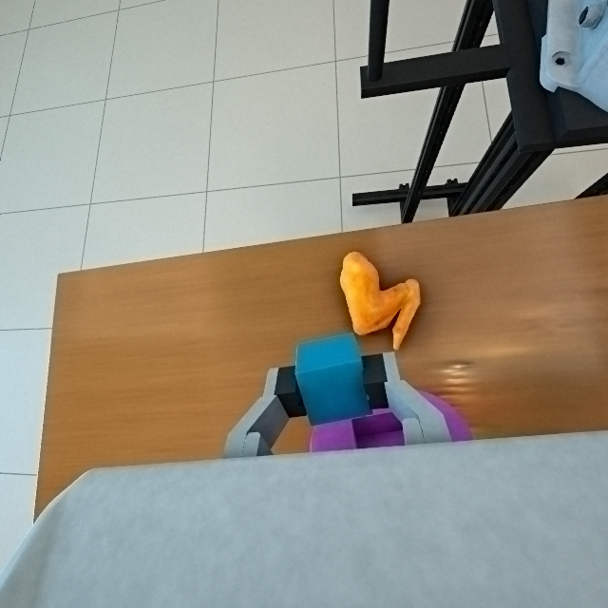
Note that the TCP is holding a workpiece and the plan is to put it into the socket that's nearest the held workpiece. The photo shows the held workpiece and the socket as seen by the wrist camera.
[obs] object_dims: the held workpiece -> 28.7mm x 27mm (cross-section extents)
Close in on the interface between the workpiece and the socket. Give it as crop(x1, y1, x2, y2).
crop(240, 320, 490, 570)
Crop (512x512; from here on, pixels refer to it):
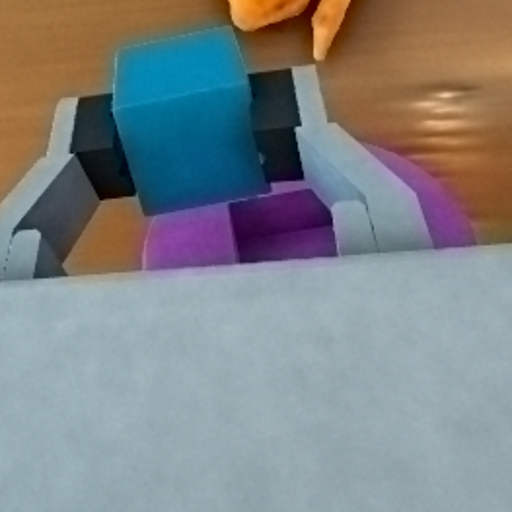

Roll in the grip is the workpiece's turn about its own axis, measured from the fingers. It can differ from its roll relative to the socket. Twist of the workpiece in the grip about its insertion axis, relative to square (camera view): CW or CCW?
CCW

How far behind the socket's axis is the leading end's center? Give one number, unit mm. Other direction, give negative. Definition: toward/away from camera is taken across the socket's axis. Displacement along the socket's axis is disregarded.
-1.8

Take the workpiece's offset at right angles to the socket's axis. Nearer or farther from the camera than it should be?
nearer
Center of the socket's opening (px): (297, 234)
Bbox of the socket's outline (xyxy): [226, 182, 383, 296]
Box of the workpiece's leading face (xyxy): [143, 123, 273, 219]
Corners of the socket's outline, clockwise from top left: (226, 203), (344, 182), (383, 274), (241, 296)
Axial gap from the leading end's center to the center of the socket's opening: 26.9 mm
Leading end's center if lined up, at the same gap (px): (279, 147)
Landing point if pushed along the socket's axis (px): (224, 253)
